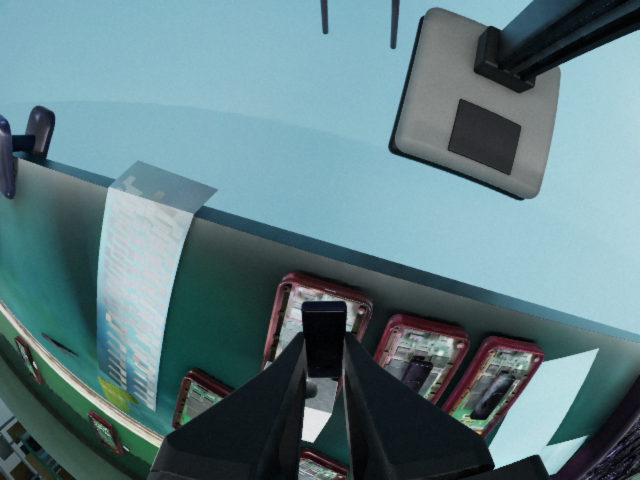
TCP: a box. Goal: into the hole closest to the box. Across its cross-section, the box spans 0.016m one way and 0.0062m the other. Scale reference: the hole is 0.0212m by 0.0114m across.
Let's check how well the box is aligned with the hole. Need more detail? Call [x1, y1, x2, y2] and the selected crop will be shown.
[240, 300, 390, 450]
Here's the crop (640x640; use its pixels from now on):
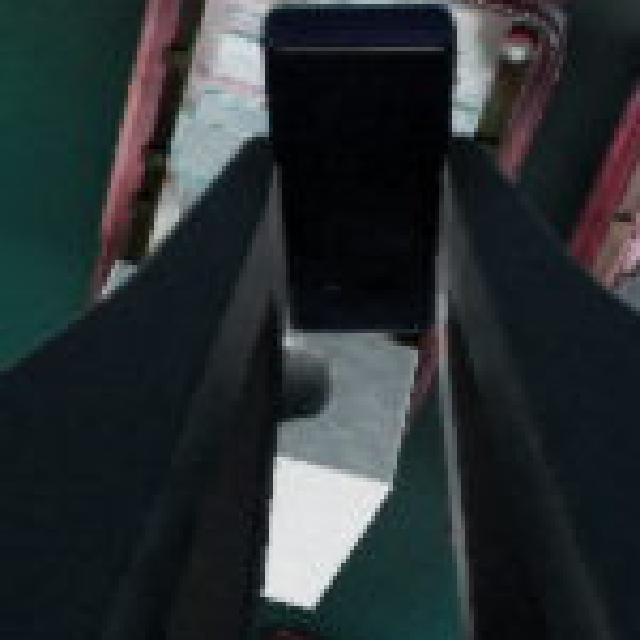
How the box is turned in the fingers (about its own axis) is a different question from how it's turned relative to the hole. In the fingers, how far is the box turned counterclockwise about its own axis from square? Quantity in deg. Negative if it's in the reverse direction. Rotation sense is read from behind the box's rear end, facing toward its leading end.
1
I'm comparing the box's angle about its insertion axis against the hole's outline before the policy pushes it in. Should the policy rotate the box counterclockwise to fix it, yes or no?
No.
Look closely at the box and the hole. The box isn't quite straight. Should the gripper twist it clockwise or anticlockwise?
clockwise
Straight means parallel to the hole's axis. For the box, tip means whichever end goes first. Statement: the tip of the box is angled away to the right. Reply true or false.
true
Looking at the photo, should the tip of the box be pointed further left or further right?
It should be pointed further left.
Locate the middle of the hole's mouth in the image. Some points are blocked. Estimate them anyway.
(243, 367)
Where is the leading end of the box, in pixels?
(362, 316)
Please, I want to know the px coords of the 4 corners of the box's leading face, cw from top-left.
(288, 296), (435, 294), (437, 336), (287, 338)
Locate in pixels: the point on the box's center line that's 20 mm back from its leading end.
(361, 209)
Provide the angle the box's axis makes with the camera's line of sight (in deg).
32
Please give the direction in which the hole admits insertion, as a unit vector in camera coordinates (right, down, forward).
[-0.20, 0.83, 0.51]
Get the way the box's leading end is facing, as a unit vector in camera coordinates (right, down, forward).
[0.02, 0.85, 0.52]
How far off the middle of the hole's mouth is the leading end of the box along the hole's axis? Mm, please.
15.9 mm
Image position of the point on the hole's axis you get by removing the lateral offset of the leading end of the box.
(264, 300)
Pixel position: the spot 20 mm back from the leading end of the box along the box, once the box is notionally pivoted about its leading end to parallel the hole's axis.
(406, 212)
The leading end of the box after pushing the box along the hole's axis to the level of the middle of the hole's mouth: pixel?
(333, 383)
